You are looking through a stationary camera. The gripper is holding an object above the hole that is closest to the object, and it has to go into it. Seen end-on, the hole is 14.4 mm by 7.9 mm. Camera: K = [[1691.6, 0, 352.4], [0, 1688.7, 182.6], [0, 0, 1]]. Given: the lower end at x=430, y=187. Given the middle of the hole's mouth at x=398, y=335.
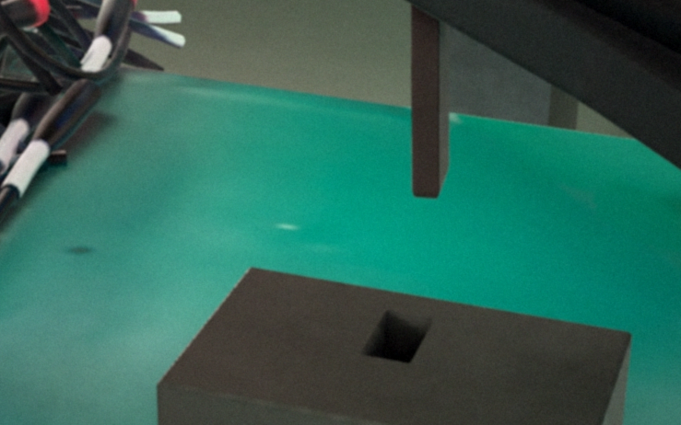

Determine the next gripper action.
Tilt the object's upper end 3° right, pivoting on its lower end. Roll it 6° clockwise, as seen from its upper end. Move the object 4 mm left. Then push it straight in.
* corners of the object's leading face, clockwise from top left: x=423, y=171, x=449, y=173, x=438, y=203, x=411, y=201
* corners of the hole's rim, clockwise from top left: x=386, y=309, x=435, y=318, x=410, y=363, x=359, y=354
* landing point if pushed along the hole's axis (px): x=423, y=341
